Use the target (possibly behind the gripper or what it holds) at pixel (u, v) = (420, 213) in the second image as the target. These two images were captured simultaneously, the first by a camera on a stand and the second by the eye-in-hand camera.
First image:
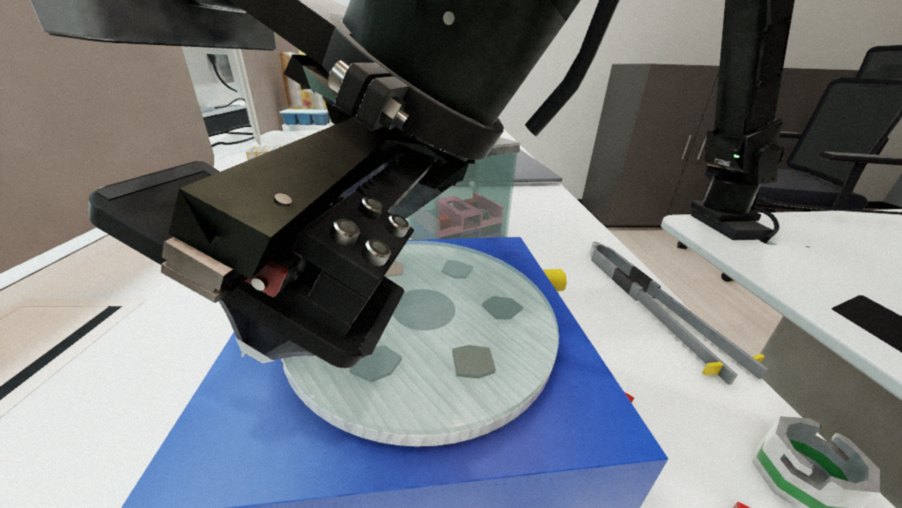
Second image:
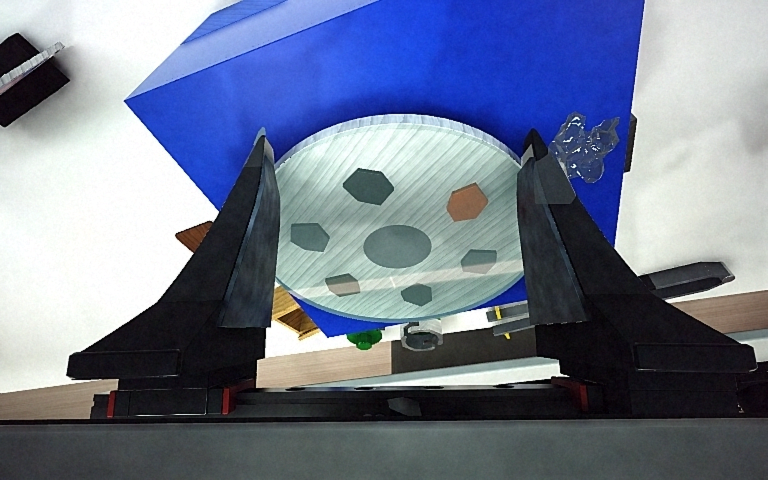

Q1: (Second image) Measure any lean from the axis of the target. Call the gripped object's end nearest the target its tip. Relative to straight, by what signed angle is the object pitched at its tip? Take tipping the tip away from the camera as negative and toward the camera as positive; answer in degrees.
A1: +3°
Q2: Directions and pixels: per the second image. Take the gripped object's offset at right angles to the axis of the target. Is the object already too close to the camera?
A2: No
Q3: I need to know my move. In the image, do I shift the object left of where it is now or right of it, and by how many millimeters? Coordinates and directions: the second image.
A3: Right of it, 11.0 mm
